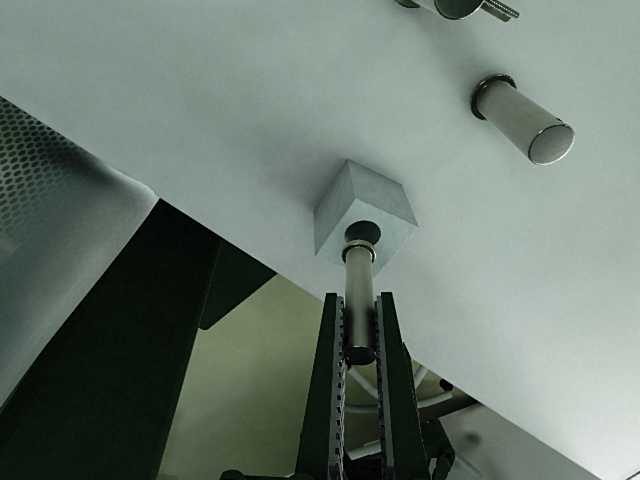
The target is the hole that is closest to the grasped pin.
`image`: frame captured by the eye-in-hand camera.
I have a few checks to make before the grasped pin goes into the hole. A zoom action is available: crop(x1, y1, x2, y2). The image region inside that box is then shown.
crop(280, 160, 480, 360)
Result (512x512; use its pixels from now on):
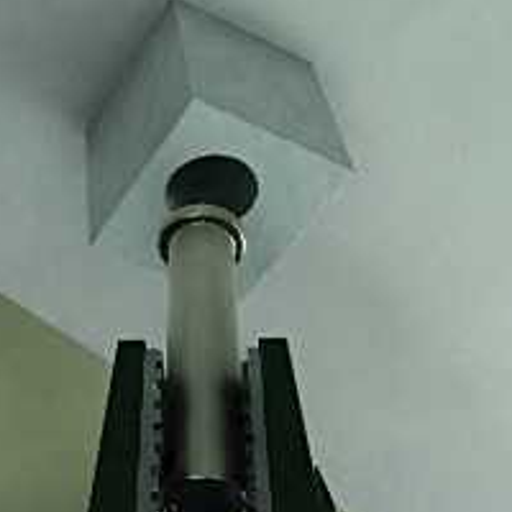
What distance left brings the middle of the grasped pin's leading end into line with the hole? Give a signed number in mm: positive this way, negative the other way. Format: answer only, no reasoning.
-4.0
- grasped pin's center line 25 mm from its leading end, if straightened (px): (216, 323)
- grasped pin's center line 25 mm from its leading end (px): (202, 322)
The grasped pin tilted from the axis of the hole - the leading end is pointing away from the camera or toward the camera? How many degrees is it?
2° away
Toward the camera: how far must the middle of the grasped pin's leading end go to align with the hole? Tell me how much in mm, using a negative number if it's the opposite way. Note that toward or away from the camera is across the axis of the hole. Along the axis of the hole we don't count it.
-3.0
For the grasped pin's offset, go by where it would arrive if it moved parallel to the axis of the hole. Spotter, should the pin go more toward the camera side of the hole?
No
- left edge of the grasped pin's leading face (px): (158, 241)
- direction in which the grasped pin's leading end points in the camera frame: [0.07, -0.62, 0.78]
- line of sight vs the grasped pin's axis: 41°
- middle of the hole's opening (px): (211, 192)
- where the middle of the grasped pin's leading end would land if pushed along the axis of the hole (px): (192, 185)
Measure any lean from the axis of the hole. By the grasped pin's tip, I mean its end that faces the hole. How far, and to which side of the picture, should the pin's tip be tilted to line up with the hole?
6° to the left
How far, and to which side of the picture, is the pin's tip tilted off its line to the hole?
6° to the right
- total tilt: 6°
